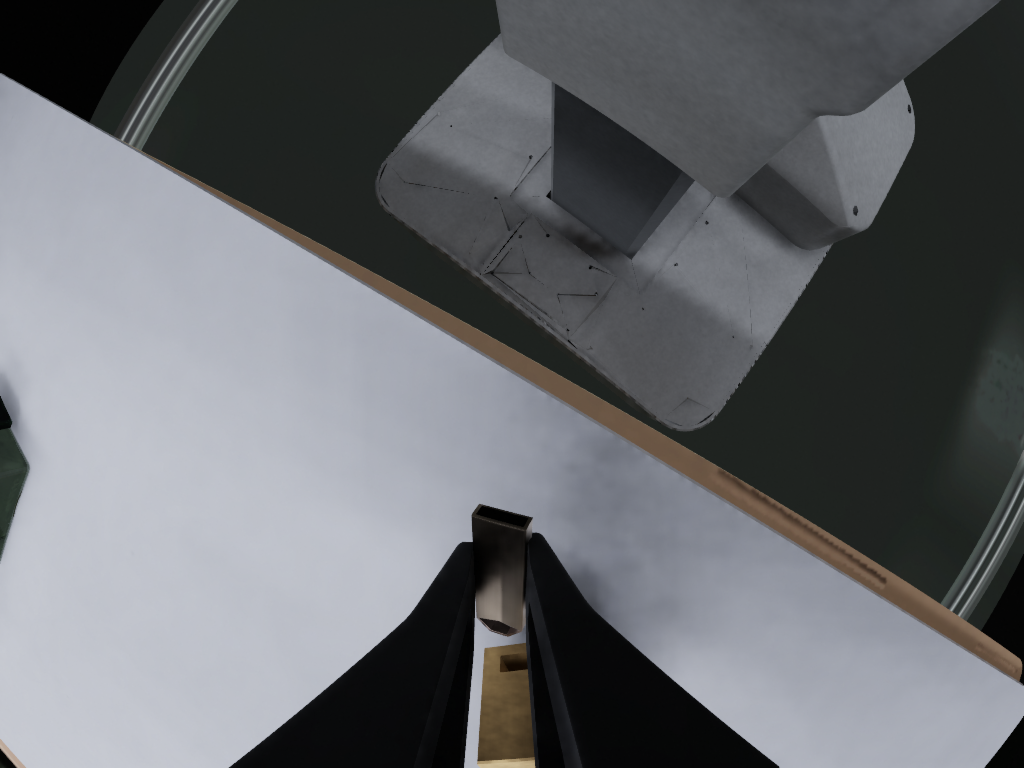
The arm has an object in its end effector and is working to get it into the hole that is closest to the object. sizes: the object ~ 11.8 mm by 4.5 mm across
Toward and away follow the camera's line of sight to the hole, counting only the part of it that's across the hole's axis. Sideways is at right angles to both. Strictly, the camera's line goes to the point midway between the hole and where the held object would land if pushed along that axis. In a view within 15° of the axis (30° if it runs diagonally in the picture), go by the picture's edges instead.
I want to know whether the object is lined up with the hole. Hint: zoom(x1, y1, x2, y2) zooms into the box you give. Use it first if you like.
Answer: zoom(320, 430, 600, 710)
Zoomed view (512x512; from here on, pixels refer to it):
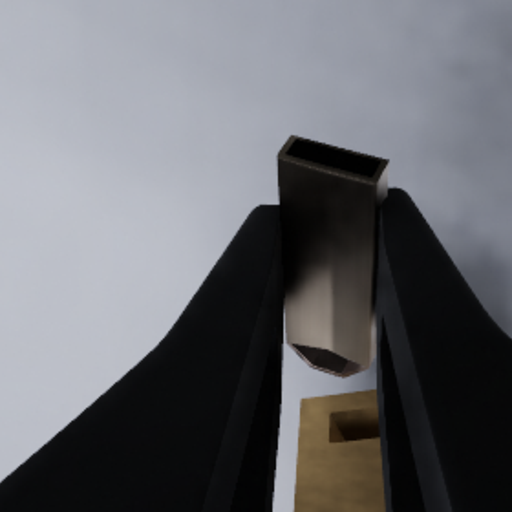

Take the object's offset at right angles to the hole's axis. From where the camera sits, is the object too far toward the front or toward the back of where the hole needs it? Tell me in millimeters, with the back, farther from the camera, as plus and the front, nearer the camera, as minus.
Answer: -3 mm

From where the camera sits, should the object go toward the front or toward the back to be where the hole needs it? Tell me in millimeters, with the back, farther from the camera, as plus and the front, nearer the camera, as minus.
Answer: +3 mm

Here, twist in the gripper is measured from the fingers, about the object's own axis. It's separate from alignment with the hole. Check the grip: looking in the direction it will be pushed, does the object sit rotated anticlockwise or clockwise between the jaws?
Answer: It sits rotated clockwise between the jaws.

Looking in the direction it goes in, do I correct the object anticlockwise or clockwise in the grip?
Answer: anticlockwise

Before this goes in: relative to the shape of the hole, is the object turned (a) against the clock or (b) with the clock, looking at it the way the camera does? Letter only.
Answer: b

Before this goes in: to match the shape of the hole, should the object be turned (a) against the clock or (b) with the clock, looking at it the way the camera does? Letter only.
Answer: a

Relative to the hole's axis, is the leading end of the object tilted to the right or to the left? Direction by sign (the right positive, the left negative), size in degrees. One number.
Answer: -15

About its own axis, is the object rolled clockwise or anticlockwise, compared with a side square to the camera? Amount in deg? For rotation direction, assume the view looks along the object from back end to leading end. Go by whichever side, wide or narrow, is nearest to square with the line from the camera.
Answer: Clockwise, 22 deg
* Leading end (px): (332, 361)
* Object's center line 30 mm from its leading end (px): (333, 206)
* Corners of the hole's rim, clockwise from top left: (329, 412), (412, 401), (413, 432), (328, 443)
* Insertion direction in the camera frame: [0.26, 0.87, 0.43]
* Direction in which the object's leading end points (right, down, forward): [-0.01, 0.90, 0.44]
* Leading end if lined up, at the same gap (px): (331, 342)
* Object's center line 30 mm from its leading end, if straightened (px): (262, 213)
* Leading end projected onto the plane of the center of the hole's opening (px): (372, 441)
